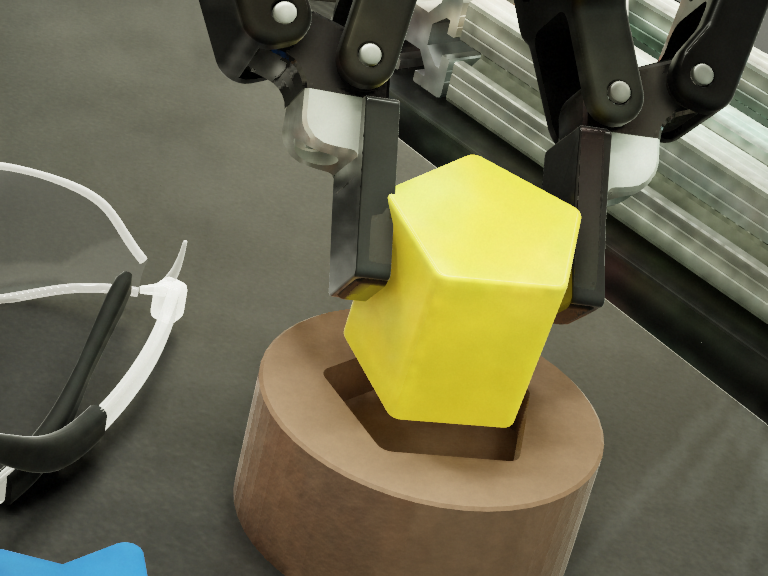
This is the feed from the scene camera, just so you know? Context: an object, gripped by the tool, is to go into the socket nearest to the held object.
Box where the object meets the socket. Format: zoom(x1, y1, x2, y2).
zoom(260, 60, 720, 520)
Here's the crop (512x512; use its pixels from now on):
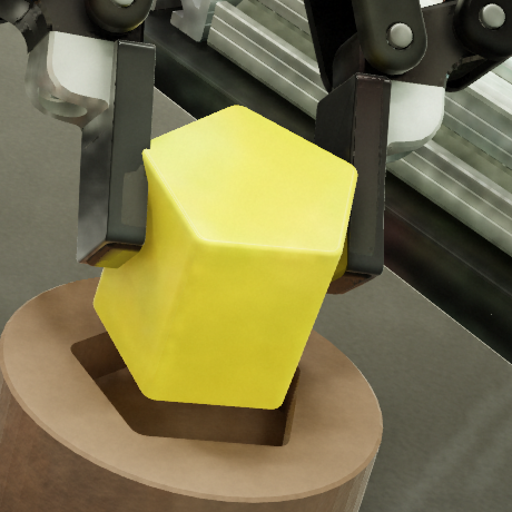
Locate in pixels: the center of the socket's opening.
(192, 379)
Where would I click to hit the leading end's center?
(200, 337)
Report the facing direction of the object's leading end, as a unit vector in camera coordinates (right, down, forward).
[-0.23, 0.72, 0.65]
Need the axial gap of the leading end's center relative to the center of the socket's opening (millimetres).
7.8 mm
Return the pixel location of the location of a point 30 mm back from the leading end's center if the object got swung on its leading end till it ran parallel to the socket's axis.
(237, 199)
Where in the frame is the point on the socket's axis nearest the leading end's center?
(202, 344)
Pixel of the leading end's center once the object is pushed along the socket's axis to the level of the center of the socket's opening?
(191, 371)
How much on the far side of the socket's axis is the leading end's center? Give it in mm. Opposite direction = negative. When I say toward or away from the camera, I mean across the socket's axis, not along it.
2.3
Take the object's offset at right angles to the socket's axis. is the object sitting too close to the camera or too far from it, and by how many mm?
too far from the camera, 2.3 mm
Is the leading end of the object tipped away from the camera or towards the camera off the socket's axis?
Away
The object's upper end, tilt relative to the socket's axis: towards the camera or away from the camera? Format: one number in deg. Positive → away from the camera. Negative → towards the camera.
-12
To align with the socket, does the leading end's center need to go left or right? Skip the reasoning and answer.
Right
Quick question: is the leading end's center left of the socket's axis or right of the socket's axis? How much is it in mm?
Left, 0.7 mm
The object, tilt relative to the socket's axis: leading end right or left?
Left
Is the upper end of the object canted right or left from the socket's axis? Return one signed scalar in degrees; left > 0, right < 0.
-3
